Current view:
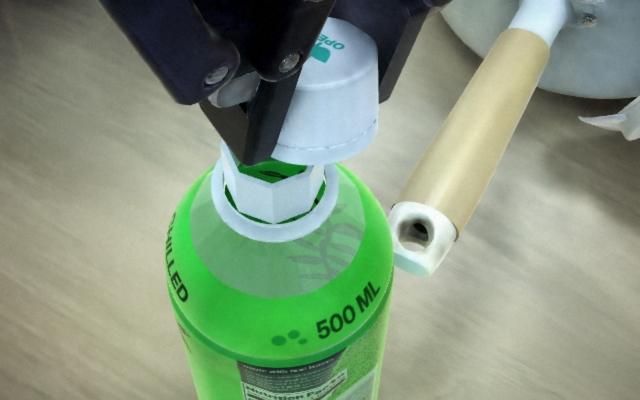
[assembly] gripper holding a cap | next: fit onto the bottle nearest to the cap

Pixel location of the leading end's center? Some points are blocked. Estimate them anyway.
x=312, y=126
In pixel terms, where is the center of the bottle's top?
x=272, y=143
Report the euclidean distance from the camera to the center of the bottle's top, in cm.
26.0 cm
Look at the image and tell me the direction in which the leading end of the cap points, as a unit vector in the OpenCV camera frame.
[0.03, 0.77, 0.64]
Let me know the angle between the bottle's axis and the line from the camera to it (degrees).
33 degrees
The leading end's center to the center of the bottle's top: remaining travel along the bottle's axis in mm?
9.7 mm
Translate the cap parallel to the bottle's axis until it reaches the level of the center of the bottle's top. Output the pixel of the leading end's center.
x=312, y=149
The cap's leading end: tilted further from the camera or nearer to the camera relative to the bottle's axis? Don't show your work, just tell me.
Nearer
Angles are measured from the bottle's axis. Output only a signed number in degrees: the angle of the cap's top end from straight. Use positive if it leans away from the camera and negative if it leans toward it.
21
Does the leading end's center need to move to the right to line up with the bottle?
No
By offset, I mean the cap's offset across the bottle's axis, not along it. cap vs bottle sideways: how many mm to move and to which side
9.5 mm, left
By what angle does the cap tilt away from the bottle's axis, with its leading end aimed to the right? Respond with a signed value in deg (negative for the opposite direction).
1
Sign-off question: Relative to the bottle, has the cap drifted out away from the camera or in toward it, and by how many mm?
In toward the camera, 1.7 mm
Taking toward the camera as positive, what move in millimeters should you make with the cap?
-1.7 mm
